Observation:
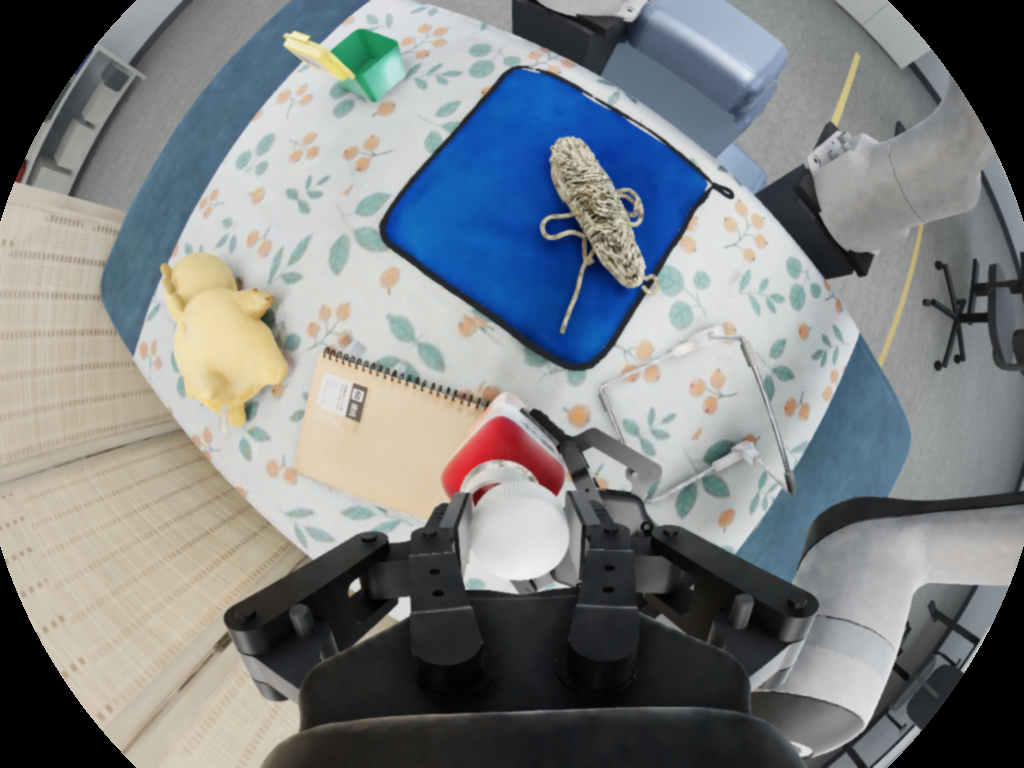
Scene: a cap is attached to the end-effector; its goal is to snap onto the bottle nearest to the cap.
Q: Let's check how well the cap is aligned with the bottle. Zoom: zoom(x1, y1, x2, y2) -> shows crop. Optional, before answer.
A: zoom(420, 400, 620, 600)
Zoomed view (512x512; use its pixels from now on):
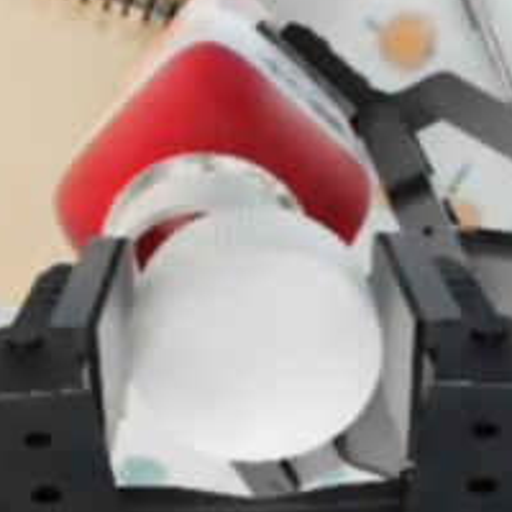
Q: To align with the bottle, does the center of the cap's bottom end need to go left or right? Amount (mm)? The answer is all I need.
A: 9.0 mm left
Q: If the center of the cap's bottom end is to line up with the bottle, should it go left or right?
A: Left
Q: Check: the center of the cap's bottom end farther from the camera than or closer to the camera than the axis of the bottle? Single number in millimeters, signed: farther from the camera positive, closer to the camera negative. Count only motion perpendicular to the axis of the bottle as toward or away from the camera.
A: +2.6
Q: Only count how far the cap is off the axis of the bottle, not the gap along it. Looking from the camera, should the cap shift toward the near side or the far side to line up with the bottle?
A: Near side
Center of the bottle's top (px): [201, 291]
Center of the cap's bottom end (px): [253, 315]
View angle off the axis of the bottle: 25°
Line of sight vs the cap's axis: 26°
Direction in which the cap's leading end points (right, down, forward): [0.01, -0.07, 1.00]
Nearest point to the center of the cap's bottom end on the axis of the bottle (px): [200, 300]
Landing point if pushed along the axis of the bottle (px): [253, 306]
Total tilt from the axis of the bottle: 0°
